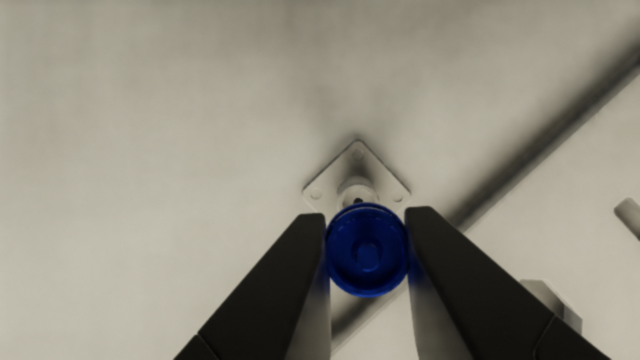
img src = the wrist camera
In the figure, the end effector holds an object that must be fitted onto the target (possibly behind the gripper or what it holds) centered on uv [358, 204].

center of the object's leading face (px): [365, 244]
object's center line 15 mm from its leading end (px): [367, 253]
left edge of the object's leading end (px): [323, 243]
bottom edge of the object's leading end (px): [365, 286]
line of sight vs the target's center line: 7.9°
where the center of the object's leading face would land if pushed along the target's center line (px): [363, 230]
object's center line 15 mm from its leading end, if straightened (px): [370, 263]

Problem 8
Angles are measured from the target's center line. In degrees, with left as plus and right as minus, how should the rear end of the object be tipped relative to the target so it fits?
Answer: -1.7°

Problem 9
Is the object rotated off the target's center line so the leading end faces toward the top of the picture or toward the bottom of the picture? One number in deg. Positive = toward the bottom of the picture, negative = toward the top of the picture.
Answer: 6.0

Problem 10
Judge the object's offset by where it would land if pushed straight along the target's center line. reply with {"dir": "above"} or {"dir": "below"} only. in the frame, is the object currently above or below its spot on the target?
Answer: {"dir": "below"}
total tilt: 6.3°
